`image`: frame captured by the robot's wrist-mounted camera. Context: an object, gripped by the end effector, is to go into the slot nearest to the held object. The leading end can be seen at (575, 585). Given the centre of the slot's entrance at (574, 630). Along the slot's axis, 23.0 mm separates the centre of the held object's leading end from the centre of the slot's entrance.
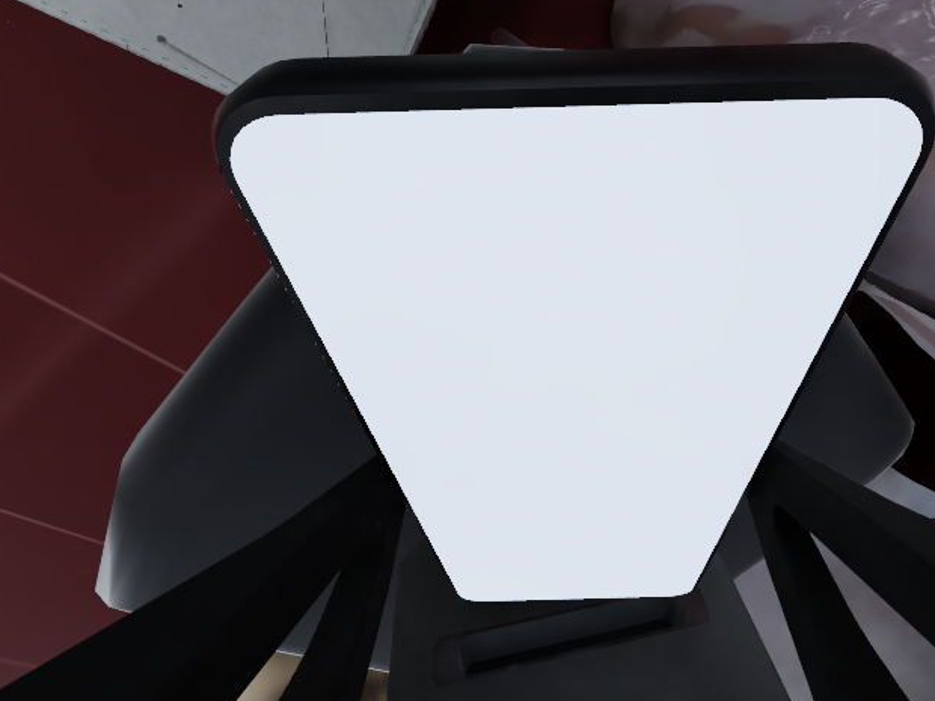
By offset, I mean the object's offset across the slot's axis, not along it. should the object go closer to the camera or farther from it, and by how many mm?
closer to the camera, 2.4 mm
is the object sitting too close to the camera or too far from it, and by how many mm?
too far from the camera, 2.4 mm
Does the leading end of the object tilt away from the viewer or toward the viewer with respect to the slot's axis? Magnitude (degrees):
12° away
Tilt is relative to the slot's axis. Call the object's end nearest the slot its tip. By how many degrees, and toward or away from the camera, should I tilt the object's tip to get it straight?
12 degrees, toward the camera.
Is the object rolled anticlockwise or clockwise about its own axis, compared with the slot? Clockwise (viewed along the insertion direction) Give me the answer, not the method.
Clockwise
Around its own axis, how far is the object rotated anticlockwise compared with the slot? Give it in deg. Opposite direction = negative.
-10
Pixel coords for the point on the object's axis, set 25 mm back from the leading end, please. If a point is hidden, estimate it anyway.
(575, 558)
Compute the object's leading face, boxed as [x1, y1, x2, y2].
[471, 569, 679, 603]
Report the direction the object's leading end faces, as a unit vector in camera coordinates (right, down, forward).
[0.02, 0.74, 0.67]
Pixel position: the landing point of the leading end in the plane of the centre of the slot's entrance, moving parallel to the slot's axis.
(574, 622)
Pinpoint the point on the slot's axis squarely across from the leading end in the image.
(575, 594)
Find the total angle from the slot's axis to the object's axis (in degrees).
12
